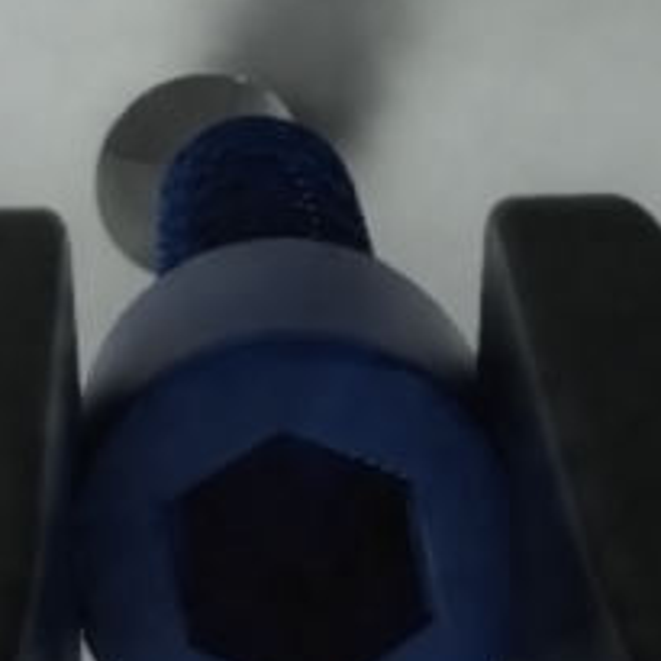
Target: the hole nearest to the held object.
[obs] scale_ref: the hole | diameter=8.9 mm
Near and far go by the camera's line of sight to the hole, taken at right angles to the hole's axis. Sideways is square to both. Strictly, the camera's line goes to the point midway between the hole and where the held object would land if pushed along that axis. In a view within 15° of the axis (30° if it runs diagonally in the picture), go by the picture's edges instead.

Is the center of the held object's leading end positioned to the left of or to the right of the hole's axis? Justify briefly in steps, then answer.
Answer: Leading end at (257, 209), hole at (203, 179)
Gap along the axis ≈ 3.3 mm
Pushed straight in, it lands at (242, 180)
Its miss has a component of 35.0 px to the right
Scale that way ≈ 23.48 px/mm
Offset = 35.0 / 23.48 = 1.5 mm
=> right
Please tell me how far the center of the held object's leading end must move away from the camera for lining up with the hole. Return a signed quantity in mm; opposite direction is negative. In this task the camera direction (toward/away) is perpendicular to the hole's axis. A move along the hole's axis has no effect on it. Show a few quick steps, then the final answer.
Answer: Leading end at (257, 209), hole at (203, 179)
Gap along the axis ≈ 3.3 mm
Pushed straight in, it lands at (242, 180)
Its miss has a component of 18.5 px further from the camera
Scale that way ≈ 22.35 px/mm
Offset = 18.5 / 22.35 = 0.8 mm
=> -0.8
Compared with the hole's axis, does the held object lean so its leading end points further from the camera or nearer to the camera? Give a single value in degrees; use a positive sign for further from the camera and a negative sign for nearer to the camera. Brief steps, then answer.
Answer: Leading end at (257, 209)
20 mm back along its center line: (280, 422)
If it were straight, that would be at (380, 451)
The difference has a component of 66.7 px nearer to the camera
At about 29.83 px/mm, that's 66.7 / 29.83 = 2.2 mm
Its tail end leans asin(2.2 / 20) = 6° that way, so its leading end points further from the camera
=> 6
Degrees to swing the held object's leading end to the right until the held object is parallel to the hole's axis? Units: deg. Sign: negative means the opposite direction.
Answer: -7
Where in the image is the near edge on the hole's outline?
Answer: (158, 87)
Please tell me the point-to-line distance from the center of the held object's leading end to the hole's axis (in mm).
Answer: 1.7 mm
